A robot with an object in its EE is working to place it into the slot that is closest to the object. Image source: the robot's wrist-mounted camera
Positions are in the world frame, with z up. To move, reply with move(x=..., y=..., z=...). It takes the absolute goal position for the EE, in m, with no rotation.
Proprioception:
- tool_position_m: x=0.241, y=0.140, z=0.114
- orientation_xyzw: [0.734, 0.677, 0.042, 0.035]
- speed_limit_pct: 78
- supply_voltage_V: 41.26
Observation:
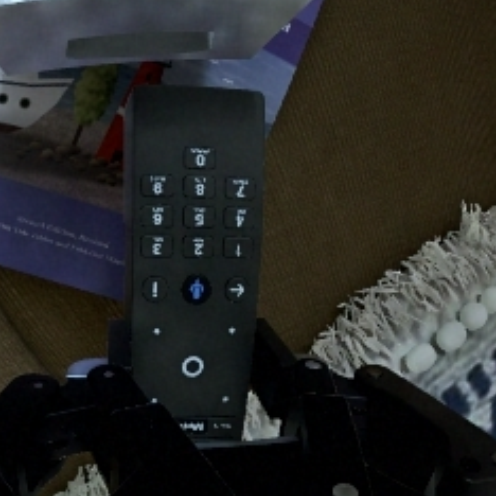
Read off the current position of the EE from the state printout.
x=0.241, y=0.140, z=0.114
